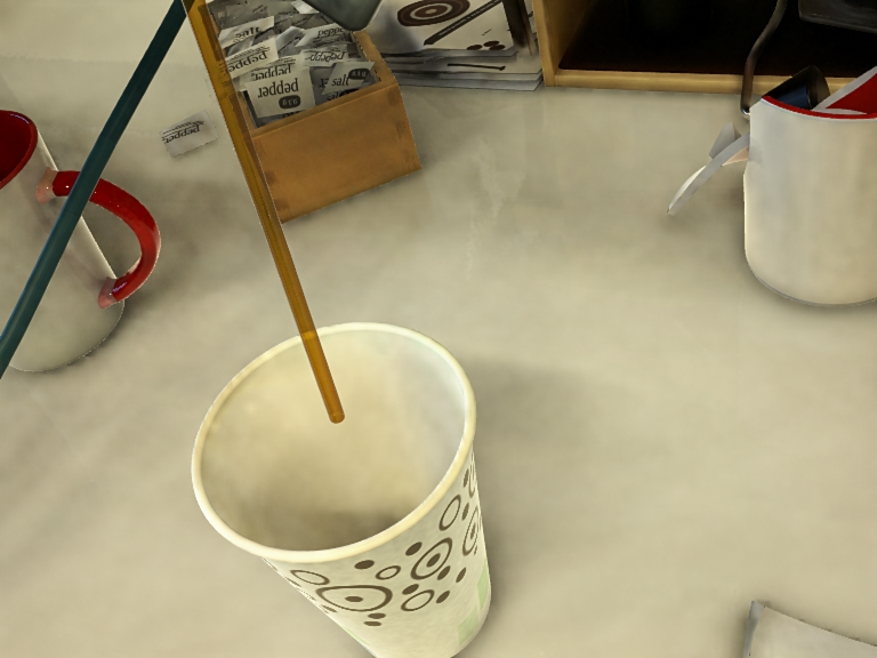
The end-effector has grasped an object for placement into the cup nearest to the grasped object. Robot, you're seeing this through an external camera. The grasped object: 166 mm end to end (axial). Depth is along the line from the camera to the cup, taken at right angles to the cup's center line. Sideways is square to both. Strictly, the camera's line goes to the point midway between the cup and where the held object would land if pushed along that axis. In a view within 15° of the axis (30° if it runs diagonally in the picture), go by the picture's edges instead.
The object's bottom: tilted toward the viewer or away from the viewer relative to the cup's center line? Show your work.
If it were straight, the object would be seen about 41° from end-on
It's seen about 46° from end-on
Its back end leans 46 - 41 = 5° away from the viewer, so its bottom points toward the viewer
Answer: Toward
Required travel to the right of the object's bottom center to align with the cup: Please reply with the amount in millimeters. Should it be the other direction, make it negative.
-3.0
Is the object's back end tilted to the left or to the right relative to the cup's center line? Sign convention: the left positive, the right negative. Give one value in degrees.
-5
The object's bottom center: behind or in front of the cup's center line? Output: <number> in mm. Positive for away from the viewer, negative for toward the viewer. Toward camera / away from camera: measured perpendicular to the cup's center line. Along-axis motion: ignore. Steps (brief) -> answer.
Bottom at [337, 419], cup at [330, 427]
Gap along the axis ≈ 5.7 mm
Pushed straight in, it lands at [343, 430]
Its miss has a component of 8.0 px toward the viewer
Scale that way ≈ 2.5 px/mm
Offset = 8.0 / 2.5 = 3.2 mm
Answer: -3.2
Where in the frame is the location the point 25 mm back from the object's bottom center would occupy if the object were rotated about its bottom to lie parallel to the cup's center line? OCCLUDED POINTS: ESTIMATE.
[312, 366]
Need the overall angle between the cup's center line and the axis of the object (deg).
7
